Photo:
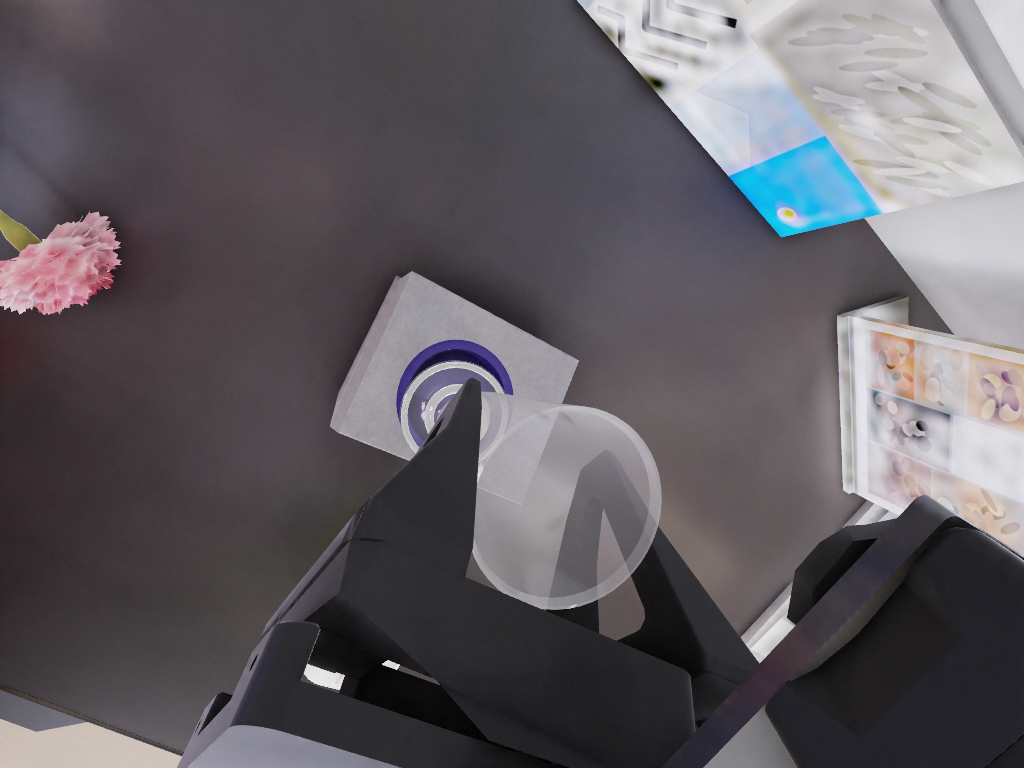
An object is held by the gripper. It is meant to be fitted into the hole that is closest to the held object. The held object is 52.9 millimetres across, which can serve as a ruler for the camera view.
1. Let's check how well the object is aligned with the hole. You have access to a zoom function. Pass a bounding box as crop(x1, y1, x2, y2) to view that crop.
crop(280, 100, 790, 610)
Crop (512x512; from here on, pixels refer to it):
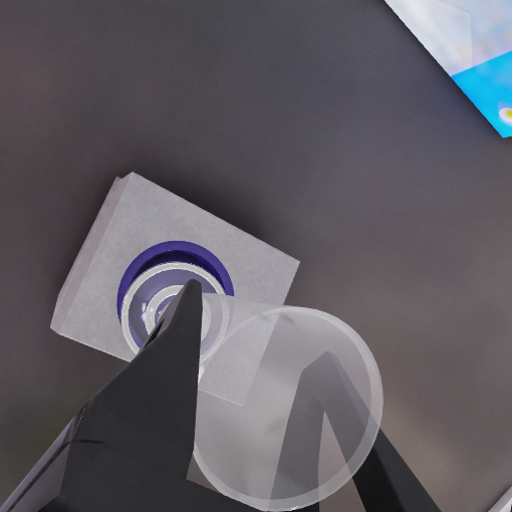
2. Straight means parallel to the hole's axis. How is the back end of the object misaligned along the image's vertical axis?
Tilted down
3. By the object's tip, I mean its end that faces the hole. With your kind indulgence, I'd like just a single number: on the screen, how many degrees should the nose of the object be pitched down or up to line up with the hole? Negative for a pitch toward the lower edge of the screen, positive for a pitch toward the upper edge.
-6°
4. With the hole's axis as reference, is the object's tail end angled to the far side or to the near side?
Near side
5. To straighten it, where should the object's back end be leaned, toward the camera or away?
It should be leaned away from the camera.
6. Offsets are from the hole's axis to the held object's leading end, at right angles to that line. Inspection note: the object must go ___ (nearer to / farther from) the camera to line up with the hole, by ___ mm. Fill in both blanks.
Farther from, 6.0 mm
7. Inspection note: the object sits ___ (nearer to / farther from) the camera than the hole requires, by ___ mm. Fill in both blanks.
Nearer to, 6.0 mm
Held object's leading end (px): (175, 316)
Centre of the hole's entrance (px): (178, 302)
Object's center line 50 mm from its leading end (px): (198, 334)
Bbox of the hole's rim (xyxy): [126, 250, 226, 354]
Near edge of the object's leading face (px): (121, 306)
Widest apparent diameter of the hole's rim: 105 px
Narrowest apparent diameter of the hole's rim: 99 px
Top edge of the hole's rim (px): (187, 251)
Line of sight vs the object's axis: 13 degrees
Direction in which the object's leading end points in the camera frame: [-0.28, -0.09, 0.96]
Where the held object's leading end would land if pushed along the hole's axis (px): (164, 313)
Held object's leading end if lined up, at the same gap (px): (189, 304)
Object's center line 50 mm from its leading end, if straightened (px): (215, 324)
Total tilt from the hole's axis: 9 degrees
